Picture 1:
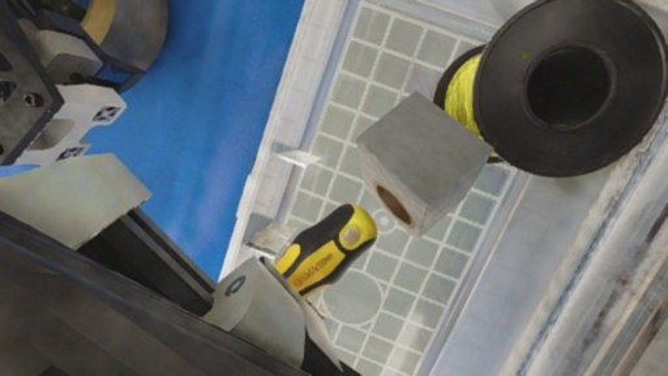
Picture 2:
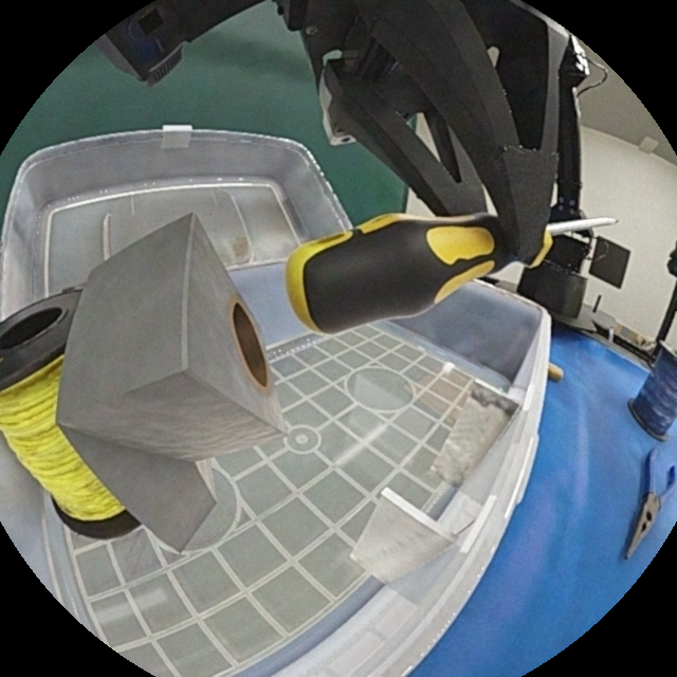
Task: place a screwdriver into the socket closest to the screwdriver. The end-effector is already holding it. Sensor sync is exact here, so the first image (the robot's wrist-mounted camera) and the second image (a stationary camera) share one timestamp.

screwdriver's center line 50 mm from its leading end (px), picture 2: (455, 250)

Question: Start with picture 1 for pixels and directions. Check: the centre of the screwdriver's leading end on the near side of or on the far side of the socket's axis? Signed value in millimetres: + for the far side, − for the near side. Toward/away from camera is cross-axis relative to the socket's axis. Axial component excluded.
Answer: -13.5

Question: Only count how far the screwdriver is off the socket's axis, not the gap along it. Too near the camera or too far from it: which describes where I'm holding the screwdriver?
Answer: Too near the camera.
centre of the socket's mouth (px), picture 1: (393, 205)
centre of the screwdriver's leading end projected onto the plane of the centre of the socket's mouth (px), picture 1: (393, 194)
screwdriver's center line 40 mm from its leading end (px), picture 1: (303, 269)

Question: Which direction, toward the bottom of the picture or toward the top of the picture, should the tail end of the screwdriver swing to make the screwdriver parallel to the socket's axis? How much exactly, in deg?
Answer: 0 degrees
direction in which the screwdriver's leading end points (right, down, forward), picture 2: [-0.94, 0.32, -0.09]
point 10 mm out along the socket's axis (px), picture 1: (379, 217)
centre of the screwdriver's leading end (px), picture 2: (288, 298)
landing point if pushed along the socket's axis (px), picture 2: (231, 319)
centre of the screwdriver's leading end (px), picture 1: (369, 215)
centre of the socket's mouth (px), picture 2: (251, 344)
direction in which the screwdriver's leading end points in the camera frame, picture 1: [0.77, -0.62, 0.13]
